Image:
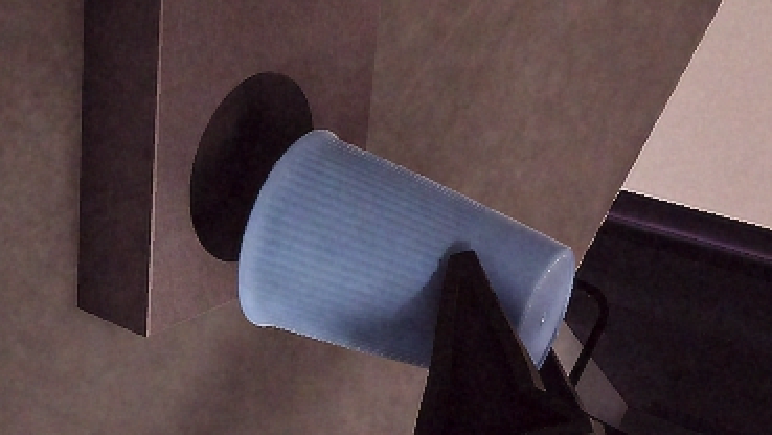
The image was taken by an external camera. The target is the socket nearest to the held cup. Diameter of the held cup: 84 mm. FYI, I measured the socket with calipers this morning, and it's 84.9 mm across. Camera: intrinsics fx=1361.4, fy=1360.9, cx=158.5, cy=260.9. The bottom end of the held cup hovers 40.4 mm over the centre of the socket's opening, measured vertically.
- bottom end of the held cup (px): [292, 228]
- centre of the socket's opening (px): [254, 168]
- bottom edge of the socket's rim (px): [224, 261]
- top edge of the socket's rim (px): [284, 74]
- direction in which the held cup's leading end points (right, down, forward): [-0.81, -0.33, 0.49]
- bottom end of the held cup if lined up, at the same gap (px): [329, 191]
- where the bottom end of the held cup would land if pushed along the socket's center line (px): [217, 203]
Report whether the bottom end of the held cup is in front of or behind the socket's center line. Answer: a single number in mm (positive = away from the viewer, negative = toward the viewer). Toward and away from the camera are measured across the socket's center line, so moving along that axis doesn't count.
-18
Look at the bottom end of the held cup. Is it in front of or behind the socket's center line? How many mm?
18 mm in front
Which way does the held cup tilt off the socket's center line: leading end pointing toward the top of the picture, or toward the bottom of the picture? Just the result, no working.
up
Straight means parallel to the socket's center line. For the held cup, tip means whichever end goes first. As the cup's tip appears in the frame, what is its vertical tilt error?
Tip tilted up
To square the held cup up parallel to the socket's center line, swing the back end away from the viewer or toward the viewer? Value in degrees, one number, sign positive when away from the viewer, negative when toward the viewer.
-8
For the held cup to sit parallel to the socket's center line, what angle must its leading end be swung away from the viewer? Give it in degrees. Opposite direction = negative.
8
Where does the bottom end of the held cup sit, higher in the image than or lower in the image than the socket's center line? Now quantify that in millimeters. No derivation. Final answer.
19 mm lower
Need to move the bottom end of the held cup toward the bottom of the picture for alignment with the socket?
no
